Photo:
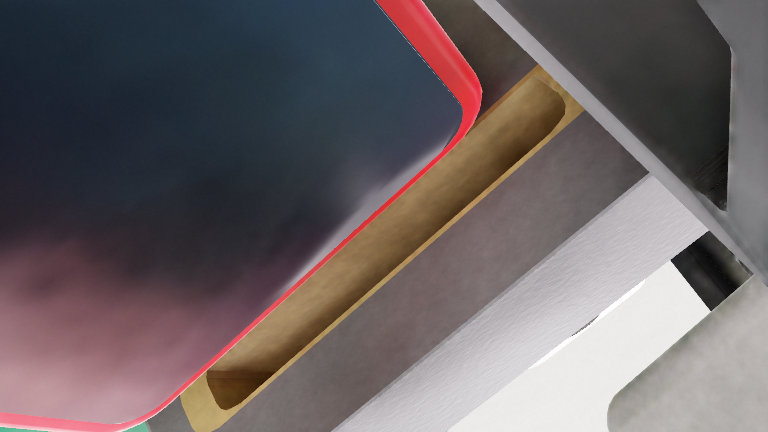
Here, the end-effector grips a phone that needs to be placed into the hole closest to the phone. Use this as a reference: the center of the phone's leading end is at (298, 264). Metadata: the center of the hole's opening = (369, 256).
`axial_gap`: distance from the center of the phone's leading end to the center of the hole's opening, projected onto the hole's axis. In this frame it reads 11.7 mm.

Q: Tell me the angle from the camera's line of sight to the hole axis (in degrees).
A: 34
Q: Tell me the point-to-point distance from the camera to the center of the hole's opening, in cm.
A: 15.5 cm
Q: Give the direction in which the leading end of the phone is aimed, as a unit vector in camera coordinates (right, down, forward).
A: [0.39, 0.28, 0.88]
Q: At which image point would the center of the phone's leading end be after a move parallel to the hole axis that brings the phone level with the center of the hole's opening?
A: (338, 271)
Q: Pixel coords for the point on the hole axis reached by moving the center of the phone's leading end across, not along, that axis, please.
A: (330, 247)
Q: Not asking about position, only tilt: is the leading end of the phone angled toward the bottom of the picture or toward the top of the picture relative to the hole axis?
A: down
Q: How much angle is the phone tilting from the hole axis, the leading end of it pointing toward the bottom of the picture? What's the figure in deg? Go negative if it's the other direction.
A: 8
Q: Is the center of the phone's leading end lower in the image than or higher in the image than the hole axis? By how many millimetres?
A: 3.6 mm lower
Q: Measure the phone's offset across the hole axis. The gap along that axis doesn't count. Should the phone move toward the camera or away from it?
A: toward
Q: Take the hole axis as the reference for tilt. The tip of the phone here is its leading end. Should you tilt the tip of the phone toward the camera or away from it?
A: toward
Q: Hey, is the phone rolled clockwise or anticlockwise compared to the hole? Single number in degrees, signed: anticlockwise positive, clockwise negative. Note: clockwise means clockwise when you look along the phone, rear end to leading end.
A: 6
